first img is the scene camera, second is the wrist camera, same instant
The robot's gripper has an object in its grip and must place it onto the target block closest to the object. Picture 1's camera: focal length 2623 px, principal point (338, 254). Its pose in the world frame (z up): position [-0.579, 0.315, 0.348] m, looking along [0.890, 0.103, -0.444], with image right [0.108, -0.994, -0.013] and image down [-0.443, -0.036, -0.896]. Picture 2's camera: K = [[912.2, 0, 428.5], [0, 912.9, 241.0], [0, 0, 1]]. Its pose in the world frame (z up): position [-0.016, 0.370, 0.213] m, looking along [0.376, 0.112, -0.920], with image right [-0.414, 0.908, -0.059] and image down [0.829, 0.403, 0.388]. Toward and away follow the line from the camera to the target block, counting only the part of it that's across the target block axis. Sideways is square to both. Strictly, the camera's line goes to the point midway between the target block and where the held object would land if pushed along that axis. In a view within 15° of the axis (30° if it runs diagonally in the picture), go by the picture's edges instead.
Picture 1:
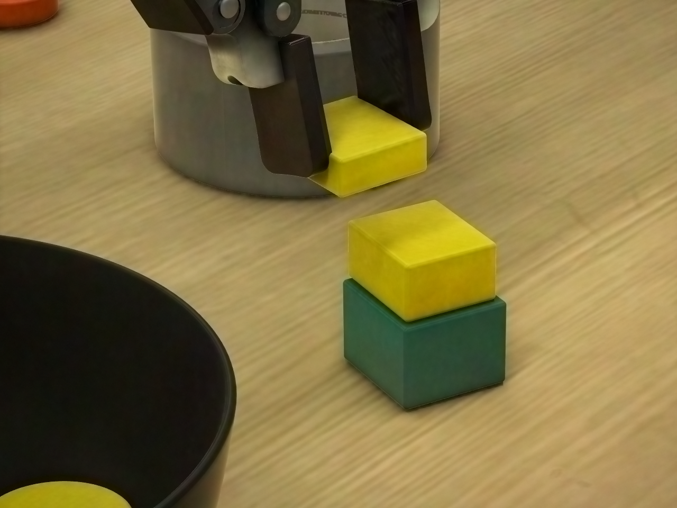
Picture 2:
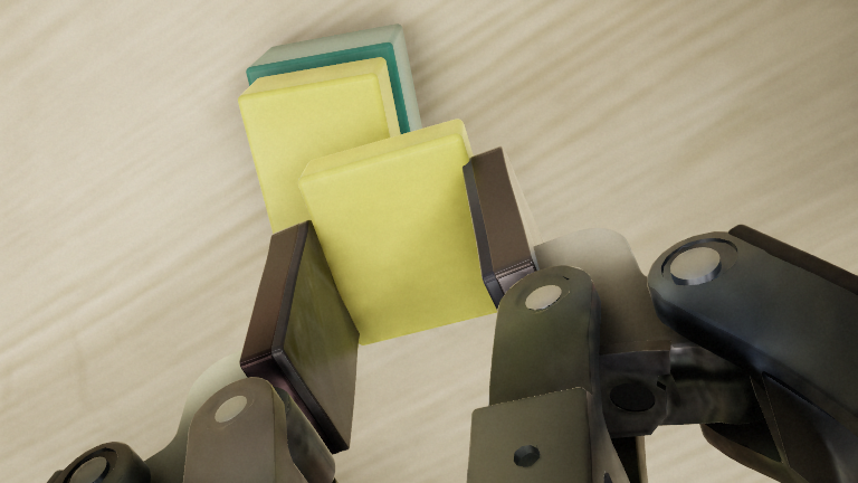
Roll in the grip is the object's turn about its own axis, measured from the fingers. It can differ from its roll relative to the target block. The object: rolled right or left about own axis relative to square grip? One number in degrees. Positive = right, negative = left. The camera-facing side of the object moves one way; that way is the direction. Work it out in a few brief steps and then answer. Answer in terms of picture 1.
Across its leading end, its midline runs from (304, 178) to (391, 150)
Square in the fingers, that would run from (308, 180) to (388, 149)
So it's rolled about 6° left
Answer: -6
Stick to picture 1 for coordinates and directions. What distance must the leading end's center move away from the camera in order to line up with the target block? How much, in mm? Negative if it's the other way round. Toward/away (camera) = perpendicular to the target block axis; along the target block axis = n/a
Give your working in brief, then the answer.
Picture 1: leading end at (348, 164), target block at (421, 231)
Picture 2: leading end at (411, 222), target block at (323, 165)
Let g be the gap along the axis, d the offset away from picture 1's camera, and s the offset to the right in picture 1
s ≈ -19.1 mm
In picture 1 it looks 17.5 mm out along the axis: 0.9 g + 0.44 d + 0.01 s = 17.5
In picture 2 it looks 1.7 mm out along the axis: 0.35 g + 0.92 d + 0.16 s = 1.7
Solving: g = 21.0 mm, d = -2.8 mm
Answer: 2.8
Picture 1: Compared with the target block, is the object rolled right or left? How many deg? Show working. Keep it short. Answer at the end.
Across its leading end, its midline runs from (304, 178) to (391, 150)
Matched to the target block, that would run from (301, 176) to (395, 153)
So it's rolled about 7° right
Answer: Right, 7 degrees
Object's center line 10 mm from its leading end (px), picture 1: (348, 129)
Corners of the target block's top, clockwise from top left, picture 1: (345, 219), (435, 197), (498, 242), (406, 266)
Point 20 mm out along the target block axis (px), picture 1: (421, 162)
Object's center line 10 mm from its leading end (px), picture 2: (407, 244)
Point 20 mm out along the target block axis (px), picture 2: (305, 200)
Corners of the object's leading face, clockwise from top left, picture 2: (306, 160), (462, 115), (512, 283), (365, 320)
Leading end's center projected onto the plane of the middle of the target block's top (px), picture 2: (419, 183)
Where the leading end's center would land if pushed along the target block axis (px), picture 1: (349, 236)
